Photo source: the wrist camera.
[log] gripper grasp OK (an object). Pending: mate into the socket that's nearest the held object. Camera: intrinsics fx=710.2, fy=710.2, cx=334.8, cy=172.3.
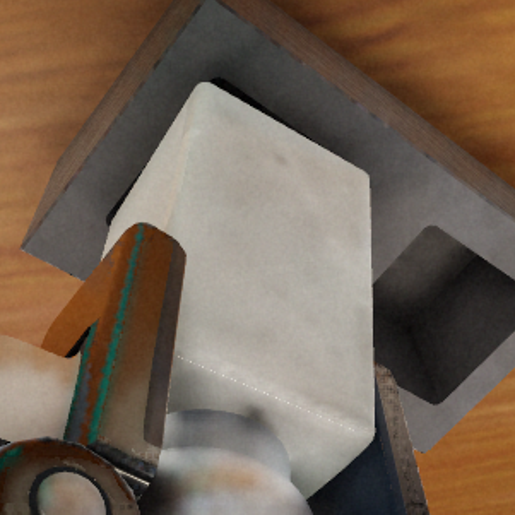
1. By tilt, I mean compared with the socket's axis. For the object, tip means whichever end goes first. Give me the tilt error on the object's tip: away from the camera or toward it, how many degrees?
Toward the camera, 4°

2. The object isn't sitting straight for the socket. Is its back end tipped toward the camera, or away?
Away

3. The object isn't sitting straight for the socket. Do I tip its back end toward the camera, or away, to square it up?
Toward

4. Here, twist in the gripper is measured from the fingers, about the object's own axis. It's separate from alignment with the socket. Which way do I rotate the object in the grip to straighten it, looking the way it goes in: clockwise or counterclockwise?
clockwise

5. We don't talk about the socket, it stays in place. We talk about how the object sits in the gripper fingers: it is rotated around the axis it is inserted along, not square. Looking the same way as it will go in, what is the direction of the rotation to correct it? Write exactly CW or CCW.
CW

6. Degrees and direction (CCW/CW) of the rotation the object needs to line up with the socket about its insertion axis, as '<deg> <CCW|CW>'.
6 CW

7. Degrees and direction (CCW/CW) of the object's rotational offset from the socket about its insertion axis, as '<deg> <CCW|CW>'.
6 CCW

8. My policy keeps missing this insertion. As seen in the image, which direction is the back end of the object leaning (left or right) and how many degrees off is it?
Left, 7 degrees

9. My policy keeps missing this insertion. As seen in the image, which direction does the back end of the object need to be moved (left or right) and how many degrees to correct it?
Right, 7 degrees

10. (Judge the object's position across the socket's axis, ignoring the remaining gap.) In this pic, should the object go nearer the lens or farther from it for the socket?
Farther

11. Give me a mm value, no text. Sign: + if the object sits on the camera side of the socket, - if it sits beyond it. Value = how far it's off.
2.3
